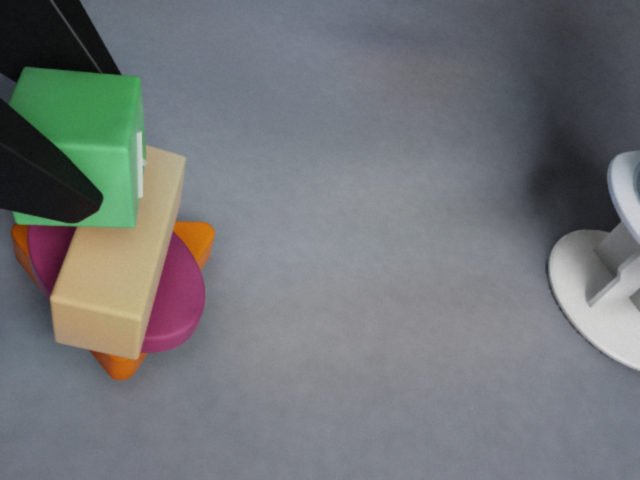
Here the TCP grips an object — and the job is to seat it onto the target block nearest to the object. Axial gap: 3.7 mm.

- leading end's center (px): (86, 187)
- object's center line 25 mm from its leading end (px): (72, 108)
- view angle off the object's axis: 47.5°
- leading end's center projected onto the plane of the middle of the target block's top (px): (86, 196)
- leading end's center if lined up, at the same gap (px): (125, 206)
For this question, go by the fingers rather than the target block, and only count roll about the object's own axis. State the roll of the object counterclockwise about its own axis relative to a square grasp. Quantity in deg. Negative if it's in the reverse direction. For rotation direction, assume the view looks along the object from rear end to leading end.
8.3
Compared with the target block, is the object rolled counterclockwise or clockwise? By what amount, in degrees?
counterclockwise, 6.8°
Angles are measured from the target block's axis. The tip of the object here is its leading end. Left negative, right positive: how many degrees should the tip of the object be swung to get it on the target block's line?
-6.1°
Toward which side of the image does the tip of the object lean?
Right
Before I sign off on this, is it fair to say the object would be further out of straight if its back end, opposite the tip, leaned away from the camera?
Yes
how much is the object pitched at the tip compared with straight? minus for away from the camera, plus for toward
+4.8°
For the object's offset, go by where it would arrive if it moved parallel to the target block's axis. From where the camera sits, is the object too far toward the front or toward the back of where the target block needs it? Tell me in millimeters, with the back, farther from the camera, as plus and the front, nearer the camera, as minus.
+6.4 mm
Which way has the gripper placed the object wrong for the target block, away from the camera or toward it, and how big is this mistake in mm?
Away from the camera, 6.4 mm.
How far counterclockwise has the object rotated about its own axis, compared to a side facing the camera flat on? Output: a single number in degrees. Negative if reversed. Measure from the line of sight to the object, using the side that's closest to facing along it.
-15.7
